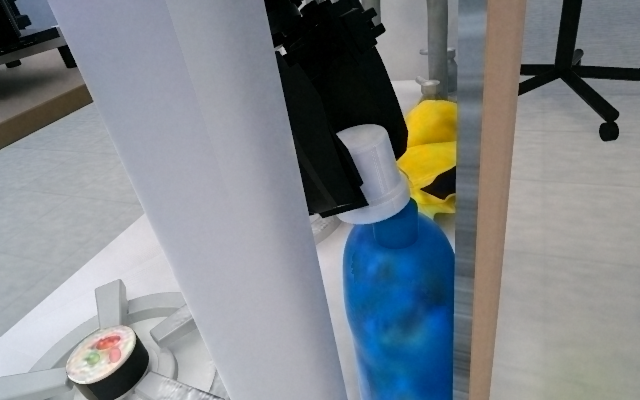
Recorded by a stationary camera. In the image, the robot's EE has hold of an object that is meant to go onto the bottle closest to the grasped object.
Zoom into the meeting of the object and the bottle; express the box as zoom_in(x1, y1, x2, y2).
zoom_in(300, 90, 460, 250)
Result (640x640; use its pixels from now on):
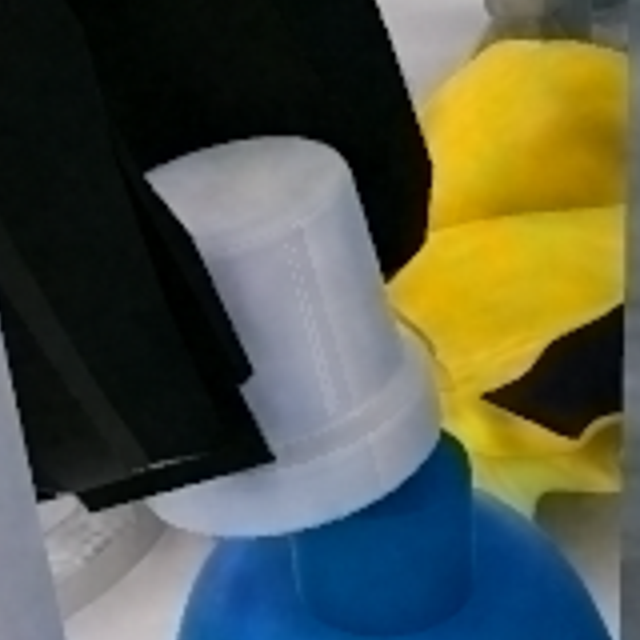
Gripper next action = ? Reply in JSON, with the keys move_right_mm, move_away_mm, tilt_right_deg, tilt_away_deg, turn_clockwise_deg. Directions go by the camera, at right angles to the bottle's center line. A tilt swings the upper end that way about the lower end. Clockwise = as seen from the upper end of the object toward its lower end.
{"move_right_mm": 7.0, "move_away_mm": 1.2, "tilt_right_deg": 8, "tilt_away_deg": -3, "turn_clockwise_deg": 0}
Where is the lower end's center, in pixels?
[288, 447]
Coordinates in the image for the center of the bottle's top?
[375, 463]
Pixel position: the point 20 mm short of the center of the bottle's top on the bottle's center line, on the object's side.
[357, 251]
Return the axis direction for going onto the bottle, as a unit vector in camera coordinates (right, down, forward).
[0.16, 0.82, 0.55]
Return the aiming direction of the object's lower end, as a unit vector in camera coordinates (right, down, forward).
[0.29, 0.83, 0.48]
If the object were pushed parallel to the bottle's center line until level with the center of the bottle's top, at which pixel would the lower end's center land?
[292, 480]
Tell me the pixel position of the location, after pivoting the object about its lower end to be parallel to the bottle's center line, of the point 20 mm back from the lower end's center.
[263, 231]
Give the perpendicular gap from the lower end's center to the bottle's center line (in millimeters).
7.1 mm
